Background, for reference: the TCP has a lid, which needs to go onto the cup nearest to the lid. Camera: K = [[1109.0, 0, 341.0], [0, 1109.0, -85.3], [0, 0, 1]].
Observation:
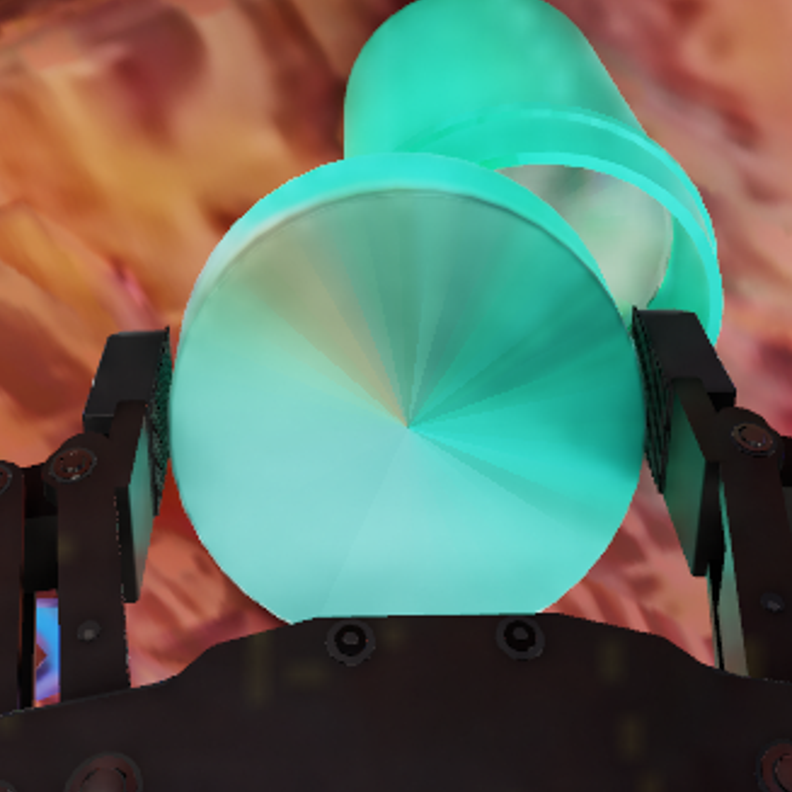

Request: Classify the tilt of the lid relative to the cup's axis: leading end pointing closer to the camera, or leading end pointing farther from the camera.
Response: Farther
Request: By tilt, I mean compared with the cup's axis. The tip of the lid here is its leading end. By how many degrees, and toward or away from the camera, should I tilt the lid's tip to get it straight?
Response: 14 degrees, toward the camera.
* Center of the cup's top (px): (533, 320)
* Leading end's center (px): (400, 371)
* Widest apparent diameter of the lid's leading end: 448 px
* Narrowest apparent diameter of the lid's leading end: 430 px
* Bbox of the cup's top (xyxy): [344, 151, 724, 471]
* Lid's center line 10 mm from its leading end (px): (405, 406)
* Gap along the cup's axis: 9.5 mm
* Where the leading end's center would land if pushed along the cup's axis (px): (396, 328)
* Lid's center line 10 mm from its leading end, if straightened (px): (405, 421)
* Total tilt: 14°
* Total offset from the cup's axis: 21.2 mm
